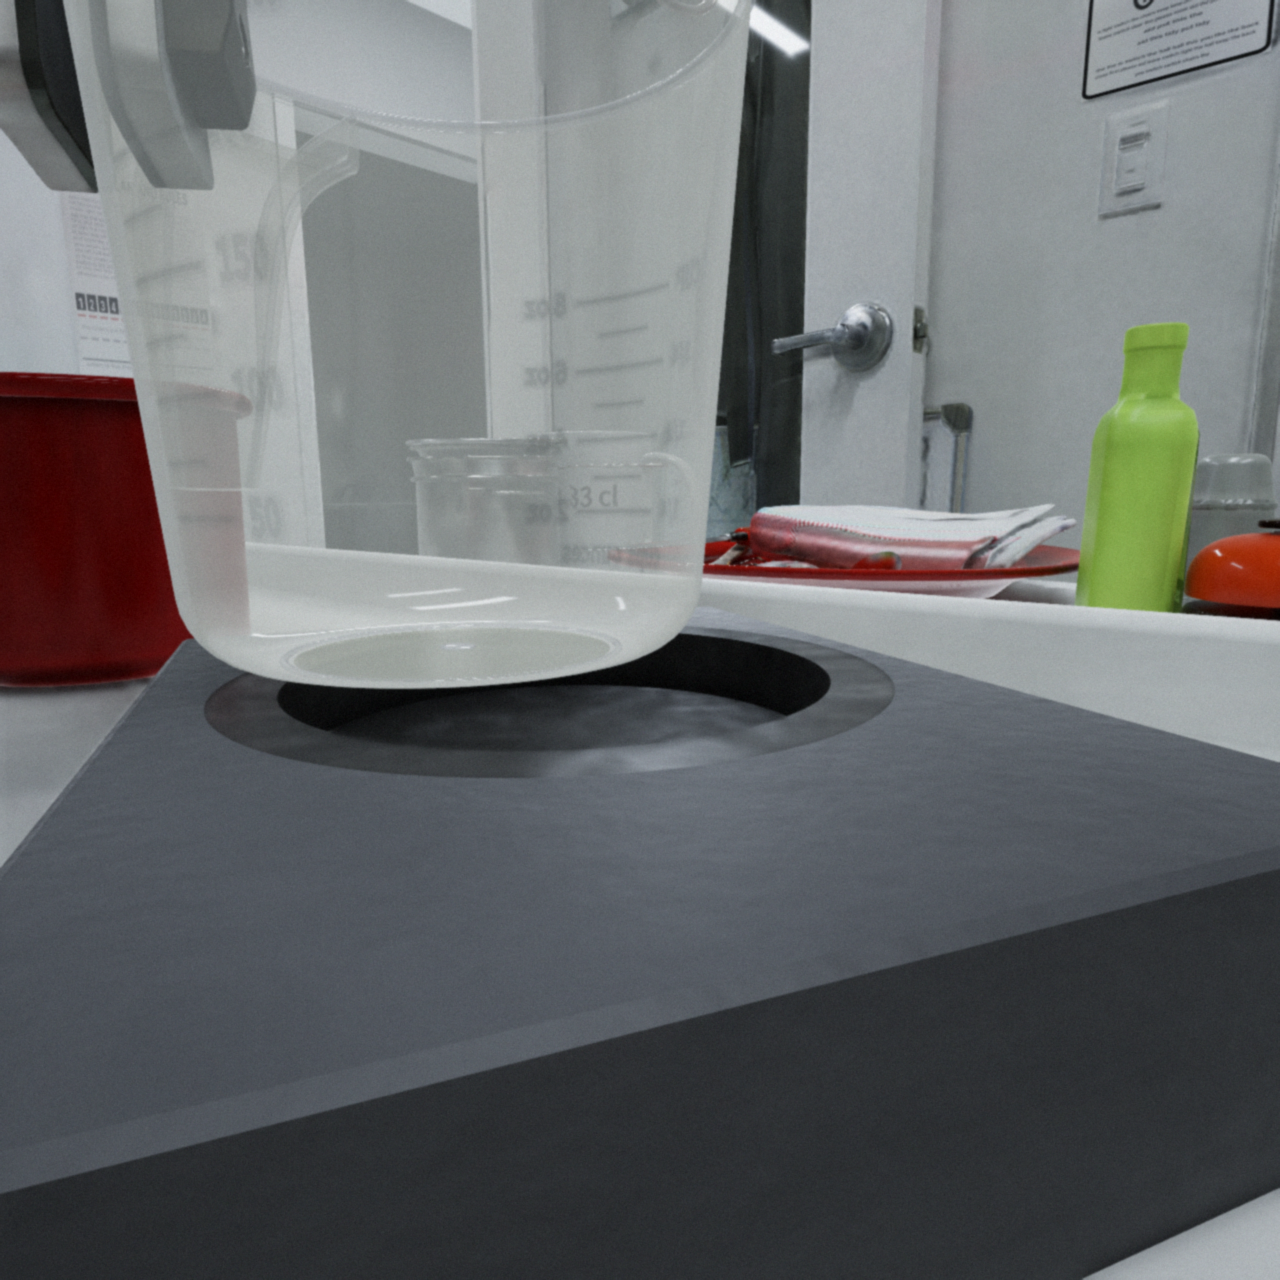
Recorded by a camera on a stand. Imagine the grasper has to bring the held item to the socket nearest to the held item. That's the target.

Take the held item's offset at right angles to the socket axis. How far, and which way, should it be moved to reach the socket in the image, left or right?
14 mm right

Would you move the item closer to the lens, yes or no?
Yes
